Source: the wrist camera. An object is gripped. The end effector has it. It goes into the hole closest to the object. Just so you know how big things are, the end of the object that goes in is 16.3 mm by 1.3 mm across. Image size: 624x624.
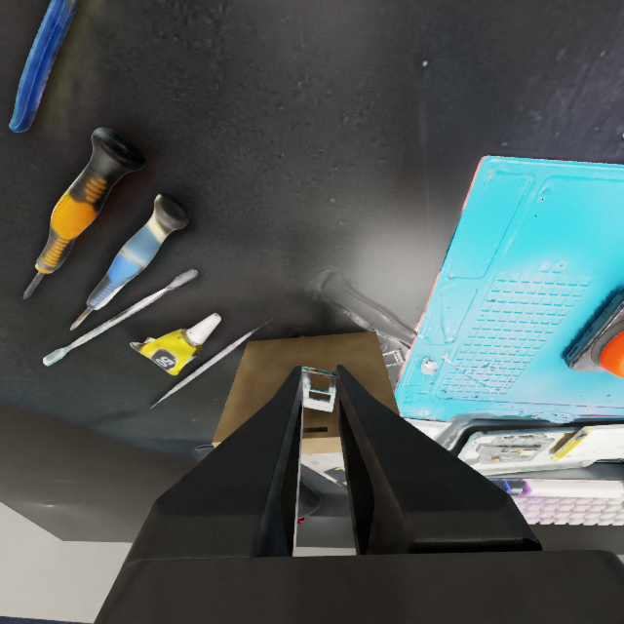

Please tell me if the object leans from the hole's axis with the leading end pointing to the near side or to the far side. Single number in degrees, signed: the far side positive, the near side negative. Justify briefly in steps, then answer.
Leading end at (317, 408)
30 mm back along its center line: (320, 380)
If it were straight, that would be at (310, 370)
The difference has a component of 10.3 px to the near side
At about 1.64 px/mm, that's 10.3 / 1.64 = 6.3 mm
Its back end leans asin(6.3 / 30) = 12° that way, so its leading end points to the far side
=> 12

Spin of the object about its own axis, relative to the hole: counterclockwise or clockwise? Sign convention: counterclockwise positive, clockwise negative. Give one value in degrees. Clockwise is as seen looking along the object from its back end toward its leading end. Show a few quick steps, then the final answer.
Across its leading end, its midline runs from (303, 405) to (332, 411)
Matched to the hole, that would run from (303, 408) to (332, 409)
So it's rolled about 10° clockwise
=> -10

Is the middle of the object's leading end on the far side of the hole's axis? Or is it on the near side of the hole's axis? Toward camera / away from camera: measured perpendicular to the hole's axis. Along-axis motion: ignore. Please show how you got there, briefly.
Leading end at (317, 408), hole at (310, 430)
Gap along the axis ≈ 6.9 mm
Pushed straight in, it lands at (319, 416)
Its miss has a component of 11.6 px to the far side
Scale that way ≈ 1.68 px/mm
Offset = 11.6 / 1.68 = 6.9 mm
=> Far side

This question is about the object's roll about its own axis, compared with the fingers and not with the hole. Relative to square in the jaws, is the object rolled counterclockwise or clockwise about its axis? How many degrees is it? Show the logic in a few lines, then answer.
Across its leading end, its midline runs from (303, 405) to (332, 411)
Square in the fingers, that would run from (303, 408) to (332, 408)
So it's rolled about 12° clockwise
=> Clockwise, 12 degrees

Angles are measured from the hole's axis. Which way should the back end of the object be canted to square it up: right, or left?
It should be canted left.

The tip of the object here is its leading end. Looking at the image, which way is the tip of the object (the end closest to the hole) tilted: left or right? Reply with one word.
left

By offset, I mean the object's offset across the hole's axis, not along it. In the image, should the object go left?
Yes

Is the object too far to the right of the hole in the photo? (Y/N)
Y

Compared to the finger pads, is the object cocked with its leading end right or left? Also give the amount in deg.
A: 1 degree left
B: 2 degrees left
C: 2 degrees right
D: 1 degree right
B
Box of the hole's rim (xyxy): [294, 427, 327, 433]
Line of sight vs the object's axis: 24 degrees
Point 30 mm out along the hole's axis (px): (302, 394)
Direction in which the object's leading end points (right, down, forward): [-0.02, 0.70, 0.71]
